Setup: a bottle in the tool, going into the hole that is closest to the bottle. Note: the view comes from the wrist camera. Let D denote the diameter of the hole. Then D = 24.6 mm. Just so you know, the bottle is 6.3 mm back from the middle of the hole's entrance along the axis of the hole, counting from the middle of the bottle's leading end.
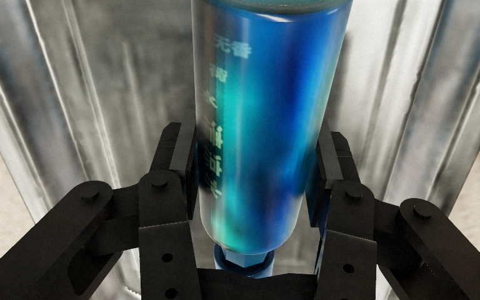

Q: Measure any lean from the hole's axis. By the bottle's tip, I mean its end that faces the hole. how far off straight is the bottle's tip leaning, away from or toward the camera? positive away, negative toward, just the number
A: +6.9°

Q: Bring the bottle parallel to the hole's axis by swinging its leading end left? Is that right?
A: no

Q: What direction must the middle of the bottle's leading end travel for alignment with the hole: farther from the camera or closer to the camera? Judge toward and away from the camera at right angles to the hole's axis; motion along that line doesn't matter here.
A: farther
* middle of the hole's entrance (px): (244, 249)
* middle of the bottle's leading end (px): (245, 244)
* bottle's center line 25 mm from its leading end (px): (248, 212)
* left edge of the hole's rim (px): (217, 249)
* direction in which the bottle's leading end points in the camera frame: [-0.05, 0.70, 0.72]
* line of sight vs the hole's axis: 37.3°
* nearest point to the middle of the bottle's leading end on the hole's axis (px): (244, 241)
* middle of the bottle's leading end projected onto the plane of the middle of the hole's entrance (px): (245, 252)
